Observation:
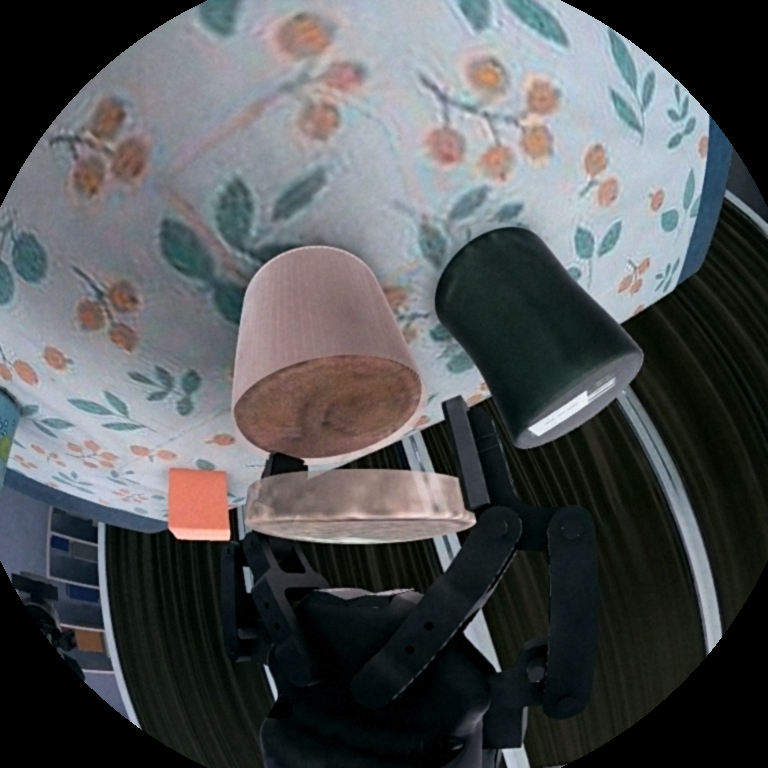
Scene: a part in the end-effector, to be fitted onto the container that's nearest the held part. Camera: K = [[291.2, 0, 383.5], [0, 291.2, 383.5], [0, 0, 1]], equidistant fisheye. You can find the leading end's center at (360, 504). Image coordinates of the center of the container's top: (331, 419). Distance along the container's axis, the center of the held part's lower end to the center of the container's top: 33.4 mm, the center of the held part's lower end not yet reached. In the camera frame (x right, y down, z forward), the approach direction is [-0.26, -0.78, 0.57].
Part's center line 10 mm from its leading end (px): (360, 530)
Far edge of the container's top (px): (340, 455)
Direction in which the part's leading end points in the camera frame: [-0.04, -0.81, 0.58]
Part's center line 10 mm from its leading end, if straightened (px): (366, 529)
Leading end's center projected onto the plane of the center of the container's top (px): (342, 426)

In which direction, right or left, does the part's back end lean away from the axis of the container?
Left

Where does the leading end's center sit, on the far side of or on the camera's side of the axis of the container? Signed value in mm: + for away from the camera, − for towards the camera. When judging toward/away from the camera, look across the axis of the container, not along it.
7.8

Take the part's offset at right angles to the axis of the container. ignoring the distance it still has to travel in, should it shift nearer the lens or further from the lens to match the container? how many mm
nearer the lens, 7.8 mm

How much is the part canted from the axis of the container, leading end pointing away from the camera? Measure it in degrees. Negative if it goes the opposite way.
-1
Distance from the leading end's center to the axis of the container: 8.7 mm
